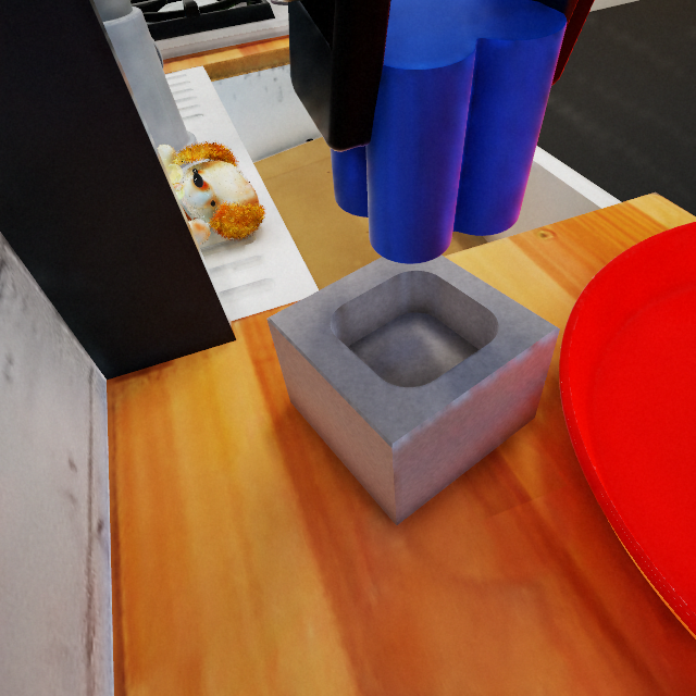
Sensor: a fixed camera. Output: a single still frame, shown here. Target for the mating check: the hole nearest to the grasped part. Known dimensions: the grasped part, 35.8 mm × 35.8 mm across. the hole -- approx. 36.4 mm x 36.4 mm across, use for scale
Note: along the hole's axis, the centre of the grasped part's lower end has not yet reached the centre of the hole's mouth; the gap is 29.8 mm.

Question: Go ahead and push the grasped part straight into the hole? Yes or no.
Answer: No. Tilt the grasped part's rear end 2.6° left and 5.3° away from the camera, pivoting on its leading end. Roll it 10.5° counterclockwise, as seen from its rear end. Move the grasped part 2.7 mm left and 9.2 mm toward the camera. Then slide it straight in.

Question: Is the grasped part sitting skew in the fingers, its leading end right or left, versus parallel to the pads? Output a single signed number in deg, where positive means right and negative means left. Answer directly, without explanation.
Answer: 0.0

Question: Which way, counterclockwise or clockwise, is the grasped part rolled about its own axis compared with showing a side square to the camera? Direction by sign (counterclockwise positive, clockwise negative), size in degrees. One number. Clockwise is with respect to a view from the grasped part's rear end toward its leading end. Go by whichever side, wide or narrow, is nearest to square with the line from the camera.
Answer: 33.7
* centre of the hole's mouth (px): (412, 322)
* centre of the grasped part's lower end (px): (423, 202)
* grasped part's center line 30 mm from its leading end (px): (433, 67)
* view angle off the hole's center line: 46.3°
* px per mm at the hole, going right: 3.8
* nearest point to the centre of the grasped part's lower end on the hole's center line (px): (411, 224)
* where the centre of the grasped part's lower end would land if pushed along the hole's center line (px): (422, 299)
